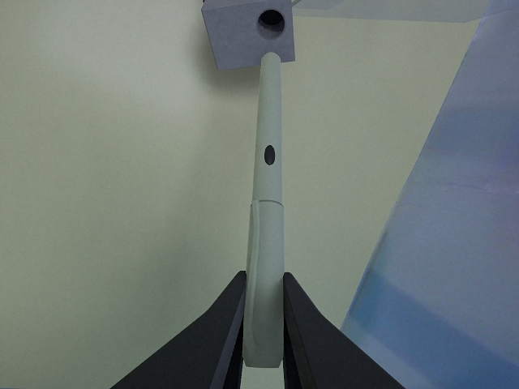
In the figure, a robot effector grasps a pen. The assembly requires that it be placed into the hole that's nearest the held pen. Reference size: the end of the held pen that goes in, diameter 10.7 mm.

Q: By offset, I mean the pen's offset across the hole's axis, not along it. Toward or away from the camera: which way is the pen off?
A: Away from the camera
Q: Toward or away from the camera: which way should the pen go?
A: Toward the camera
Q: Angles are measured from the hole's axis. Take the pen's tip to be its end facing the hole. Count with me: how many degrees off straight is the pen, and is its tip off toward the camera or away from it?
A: 13 degrees, toward the camera.
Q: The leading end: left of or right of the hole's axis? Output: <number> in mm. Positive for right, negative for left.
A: 0.8
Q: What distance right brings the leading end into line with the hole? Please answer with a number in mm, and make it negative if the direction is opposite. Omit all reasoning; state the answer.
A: -0.8
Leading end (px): (271,58)
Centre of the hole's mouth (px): (271,24)
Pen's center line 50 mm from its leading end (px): (268,136)
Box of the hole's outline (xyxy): [257, 9, 284, 38]
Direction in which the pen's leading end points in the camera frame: [0.04, -0.89, 0.45]
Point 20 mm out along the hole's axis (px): (270,40)
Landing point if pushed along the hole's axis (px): (272,35)
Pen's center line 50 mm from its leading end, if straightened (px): (268,117)
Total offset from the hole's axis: 5.7 mm
